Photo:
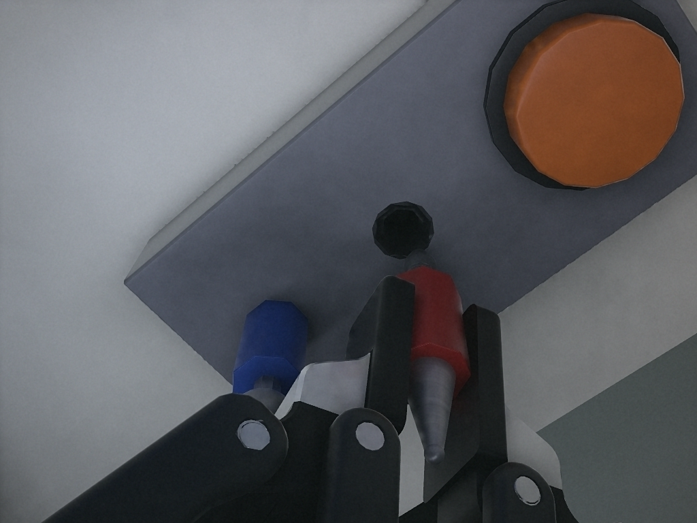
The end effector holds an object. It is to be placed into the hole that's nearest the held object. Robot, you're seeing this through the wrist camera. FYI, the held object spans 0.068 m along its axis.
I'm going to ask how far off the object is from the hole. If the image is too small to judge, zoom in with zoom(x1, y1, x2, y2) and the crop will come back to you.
zoom(320, 190, 490, 360)
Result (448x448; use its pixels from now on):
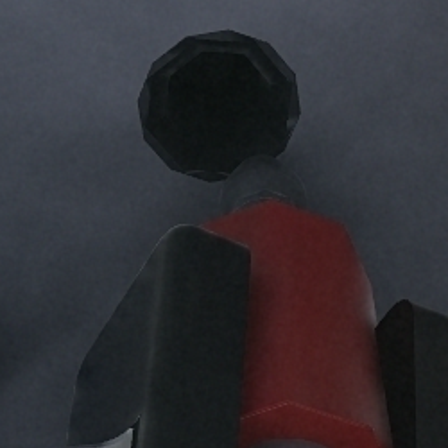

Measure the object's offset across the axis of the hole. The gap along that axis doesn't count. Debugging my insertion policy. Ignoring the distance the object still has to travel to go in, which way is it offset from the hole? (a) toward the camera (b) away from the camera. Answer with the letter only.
b

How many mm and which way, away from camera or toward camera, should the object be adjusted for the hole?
6.6 mm toward the camera.

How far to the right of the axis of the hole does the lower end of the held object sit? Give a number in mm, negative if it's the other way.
2.4

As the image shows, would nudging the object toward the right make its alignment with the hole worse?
Yes

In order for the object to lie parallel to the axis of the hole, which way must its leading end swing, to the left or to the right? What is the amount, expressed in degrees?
left, 5°

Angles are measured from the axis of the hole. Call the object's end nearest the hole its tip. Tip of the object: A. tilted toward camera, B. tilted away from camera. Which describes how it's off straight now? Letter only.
A

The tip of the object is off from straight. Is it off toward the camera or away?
toward

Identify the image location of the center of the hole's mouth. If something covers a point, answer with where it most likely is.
(219, 107)

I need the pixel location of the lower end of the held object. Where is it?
(261, 176)

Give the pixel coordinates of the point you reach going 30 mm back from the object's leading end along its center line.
(275, 366)

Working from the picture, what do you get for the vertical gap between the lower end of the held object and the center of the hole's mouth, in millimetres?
3.1 mm

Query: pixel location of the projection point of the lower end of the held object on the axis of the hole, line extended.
(221, 119)

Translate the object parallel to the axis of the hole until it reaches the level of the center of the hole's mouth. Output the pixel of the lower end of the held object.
(258, 163)
